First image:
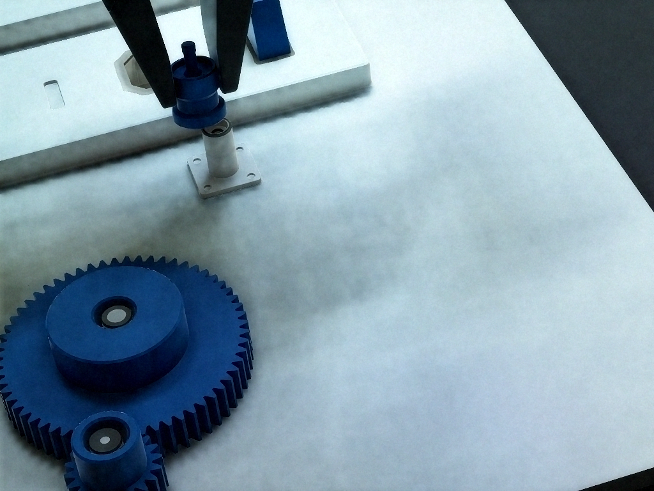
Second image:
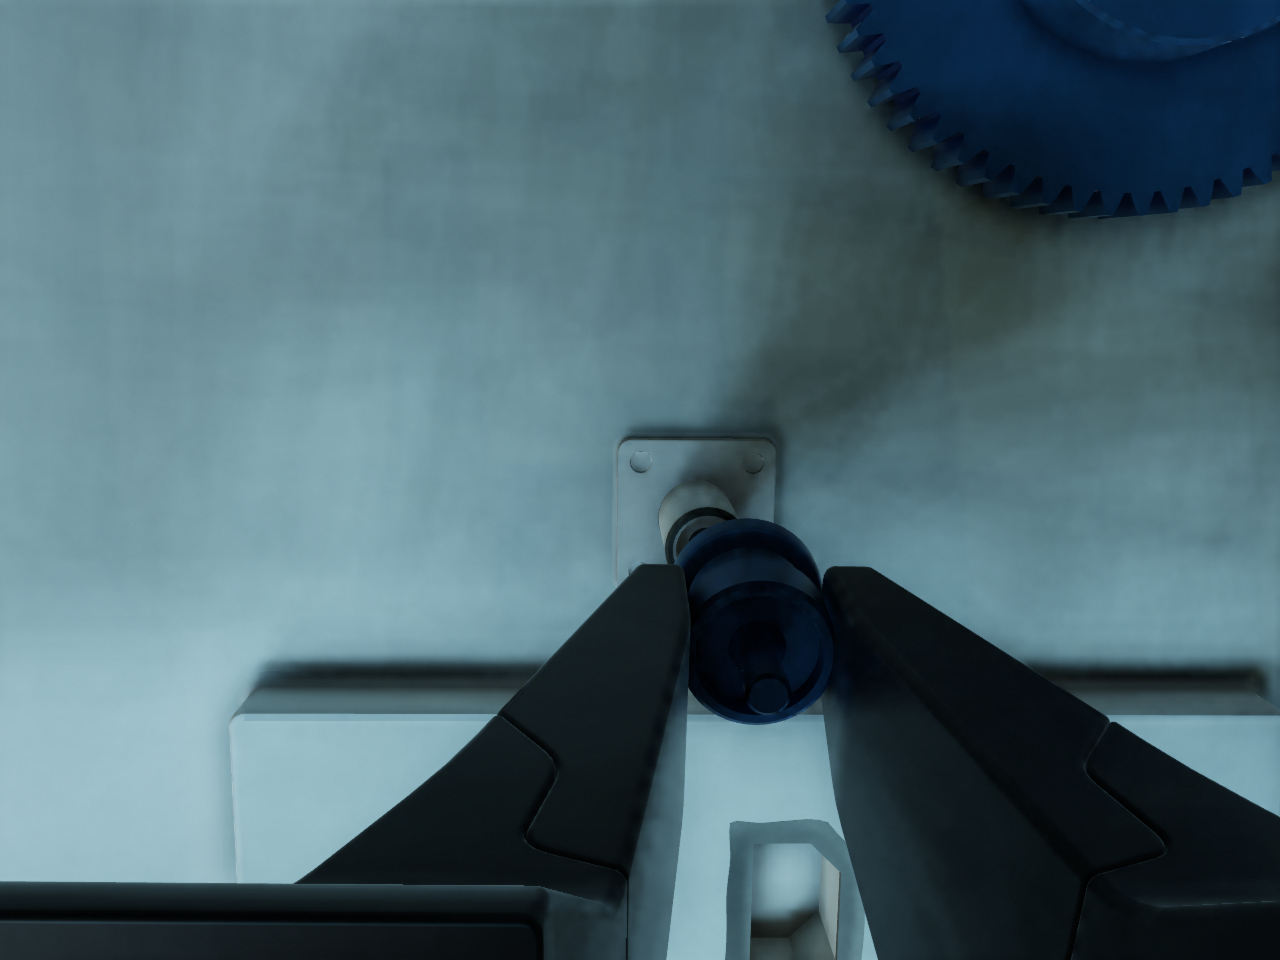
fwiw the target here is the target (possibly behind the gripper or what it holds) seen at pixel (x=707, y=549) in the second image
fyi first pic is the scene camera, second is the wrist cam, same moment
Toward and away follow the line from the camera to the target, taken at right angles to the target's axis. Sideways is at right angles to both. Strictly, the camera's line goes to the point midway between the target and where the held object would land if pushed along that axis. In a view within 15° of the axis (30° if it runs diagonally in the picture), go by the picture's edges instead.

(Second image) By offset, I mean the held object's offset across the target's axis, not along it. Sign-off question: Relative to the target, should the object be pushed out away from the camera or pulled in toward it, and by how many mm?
In toward the camera, 4.3 mm
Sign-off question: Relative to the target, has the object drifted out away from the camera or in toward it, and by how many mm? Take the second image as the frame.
Out away from the camera, 4.3 mm
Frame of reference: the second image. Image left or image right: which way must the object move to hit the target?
Image left
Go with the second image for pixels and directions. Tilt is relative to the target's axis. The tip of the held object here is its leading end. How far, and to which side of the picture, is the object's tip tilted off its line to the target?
4° to the right
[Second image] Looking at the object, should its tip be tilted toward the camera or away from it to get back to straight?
away
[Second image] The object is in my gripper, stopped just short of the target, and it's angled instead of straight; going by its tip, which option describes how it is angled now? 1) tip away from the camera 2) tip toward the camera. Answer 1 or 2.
2
